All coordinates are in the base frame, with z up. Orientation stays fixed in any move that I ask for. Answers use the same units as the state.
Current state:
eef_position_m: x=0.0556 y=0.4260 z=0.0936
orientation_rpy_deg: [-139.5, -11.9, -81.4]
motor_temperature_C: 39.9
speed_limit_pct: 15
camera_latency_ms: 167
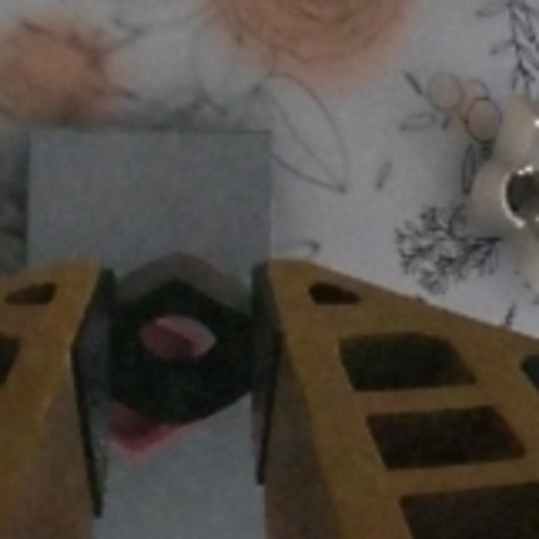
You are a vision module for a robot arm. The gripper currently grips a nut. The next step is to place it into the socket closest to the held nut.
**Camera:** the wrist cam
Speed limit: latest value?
15%

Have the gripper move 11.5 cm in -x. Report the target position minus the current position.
x=-0.1150 y=0.0000 z=0.0000
